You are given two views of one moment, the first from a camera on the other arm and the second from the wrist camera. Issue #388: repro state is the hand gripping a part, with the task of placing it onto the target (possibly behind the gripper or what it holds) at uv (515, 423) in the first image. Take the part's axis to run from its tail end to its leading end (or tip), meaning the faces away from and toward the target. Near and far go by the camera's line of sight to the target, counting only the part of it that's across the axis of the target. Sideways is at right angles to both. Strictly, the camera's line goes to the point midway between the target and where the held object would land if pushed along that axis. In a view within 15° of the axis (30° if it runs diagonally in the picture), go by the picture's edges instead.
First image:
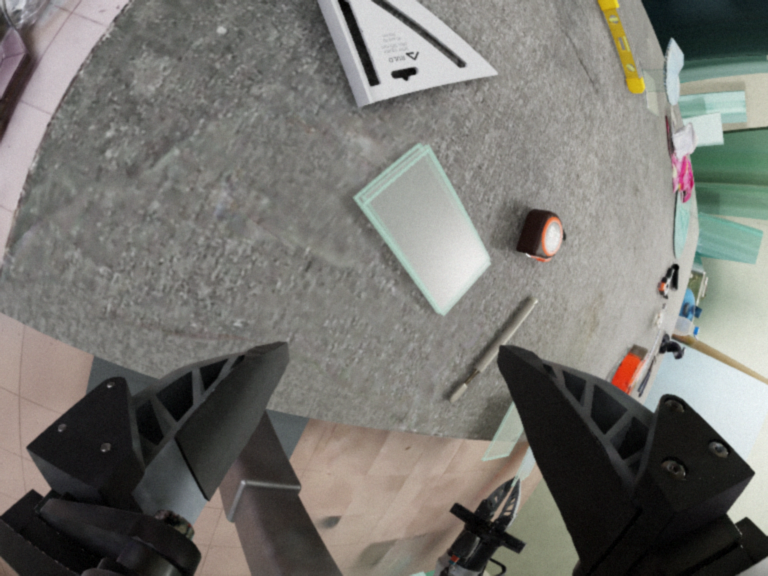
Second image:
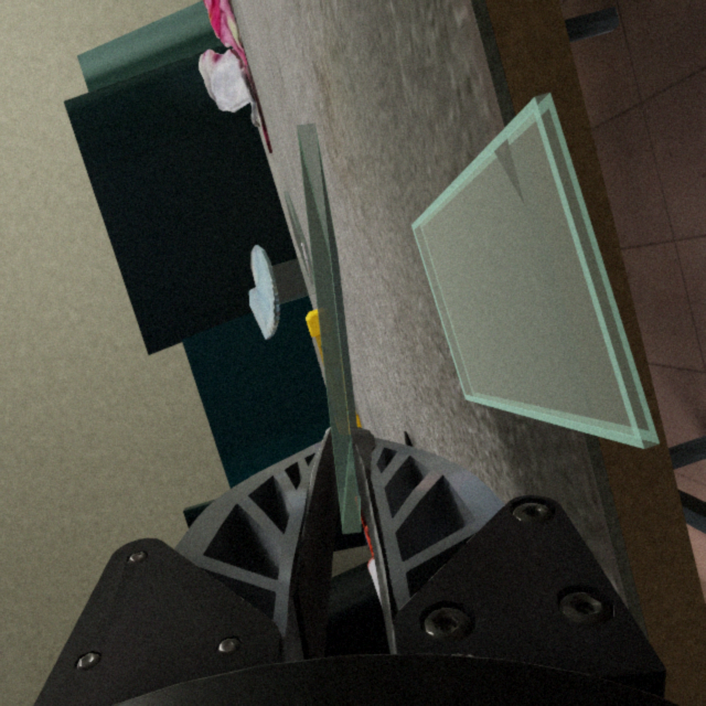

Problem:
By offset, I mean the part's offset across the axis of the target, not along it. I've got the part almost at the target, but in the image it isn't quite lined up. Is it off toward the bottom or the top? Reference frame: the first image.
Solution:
bottom
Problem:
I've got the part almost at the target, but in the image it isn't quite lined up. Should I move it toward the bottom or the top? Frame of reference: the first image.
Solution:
top
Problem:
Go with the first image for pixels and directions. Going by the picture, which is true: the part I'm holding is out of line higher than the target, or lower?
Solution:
lower
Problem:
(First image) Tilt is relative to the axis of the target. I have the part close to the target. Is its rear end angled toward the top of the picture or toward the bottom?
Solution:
Top
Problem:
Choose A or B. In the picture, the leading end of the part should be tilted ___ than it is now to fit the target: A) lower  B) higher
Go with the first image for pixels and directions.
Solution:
B
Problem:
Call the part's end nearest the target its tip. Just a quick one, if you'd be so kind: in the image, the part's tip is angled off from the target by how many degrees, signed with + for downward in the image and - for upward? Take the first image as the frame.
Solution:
+9°
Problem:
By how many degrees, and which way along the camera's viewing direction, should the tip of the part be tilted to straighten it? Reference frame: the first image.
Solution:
9° away from the camera
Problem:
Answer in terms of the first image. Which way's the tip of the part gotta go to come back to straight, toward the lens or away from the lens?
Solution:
Away
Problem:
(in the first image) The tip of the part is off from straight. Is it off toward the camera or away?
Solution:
toward
